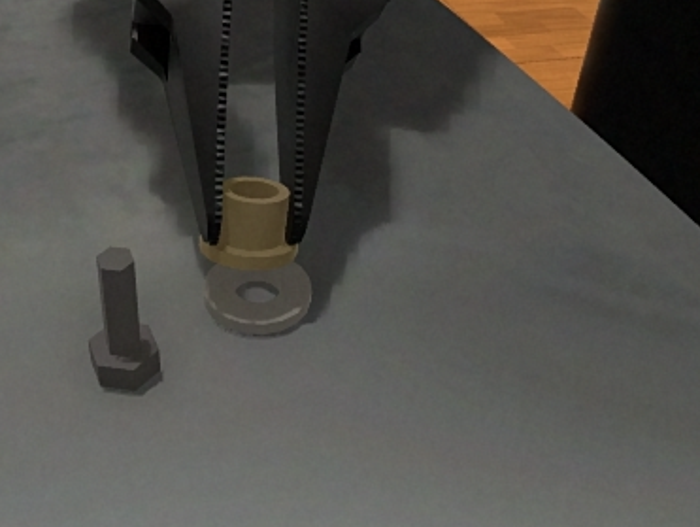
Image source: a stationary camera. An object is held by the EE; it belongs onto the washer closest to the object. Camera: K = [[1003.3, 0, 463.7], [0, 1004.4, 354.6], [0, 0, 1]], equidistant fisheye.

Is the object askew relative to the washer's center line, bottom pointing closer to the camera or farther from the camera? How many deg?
Closer, 15°
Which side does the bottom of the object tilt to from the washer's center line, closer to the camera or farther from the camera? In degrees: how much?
Closer, 15°
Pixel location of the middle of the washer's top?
(257, 286)
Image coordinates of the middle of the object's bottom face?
(248, 248)
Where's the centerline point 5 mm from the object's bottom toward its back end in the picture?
(251, 216)
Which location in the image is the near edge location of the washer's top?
(256, 324)
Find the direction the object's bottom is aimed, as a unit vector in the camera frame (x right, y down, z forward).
[-0.18, 0.86, 0.48]
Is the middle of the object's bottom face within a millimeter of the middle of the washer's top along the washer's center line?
No
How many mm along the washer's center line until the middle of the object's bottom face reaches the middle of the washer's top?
7.0 mm
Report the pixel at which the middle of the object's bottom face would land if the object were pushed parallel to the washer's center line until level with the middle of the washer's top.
(247, 285)
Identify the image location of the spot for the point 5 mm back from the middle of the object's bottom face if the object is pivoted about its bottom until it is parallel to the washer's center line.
(249, 221)
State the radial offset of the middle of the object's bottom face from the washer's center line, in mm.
1.5 mm
